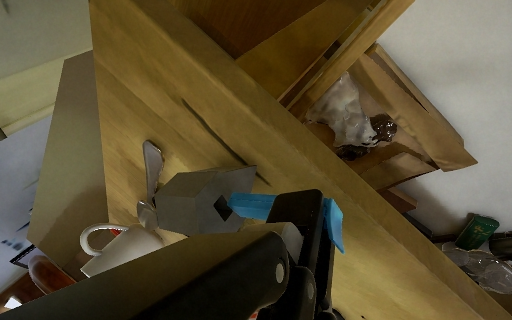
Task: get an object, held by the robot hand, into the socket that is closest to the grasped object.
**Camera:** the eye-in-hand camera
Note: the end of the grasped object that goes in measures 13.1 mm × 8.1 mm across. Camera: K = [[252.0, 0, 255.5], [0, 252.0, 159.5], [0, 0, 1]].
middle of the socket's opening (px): (223, 208)
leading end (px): (236, 204)
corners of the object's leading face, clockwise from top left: (232, 191), (246, 204), (240, 217), (226, 204)
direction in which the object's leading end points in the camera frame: [-0.76, 0.04, 0.65]
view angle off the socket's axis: 42 degrees
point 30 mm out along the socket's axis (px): (264, 212)
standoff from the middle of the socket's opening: 10.3 mm
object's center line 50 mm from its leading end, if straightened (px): (320, 212)
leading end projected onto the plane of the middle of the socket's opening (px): (223, 203)
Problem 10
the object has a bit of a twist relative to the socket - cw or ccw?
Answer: ccw
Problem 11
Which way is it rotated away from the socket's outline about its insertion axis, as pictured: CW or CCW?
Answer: CCW
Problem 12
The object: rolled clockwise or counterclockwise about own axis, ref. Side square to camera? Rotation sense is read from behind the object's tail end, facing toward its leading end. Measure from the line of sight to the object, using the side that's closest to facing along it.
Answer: clockwise
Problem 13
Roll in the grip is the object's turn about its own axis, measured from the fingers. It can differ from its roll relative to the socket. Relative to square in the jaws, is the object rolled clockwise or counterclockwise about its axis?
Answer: counterclockwise
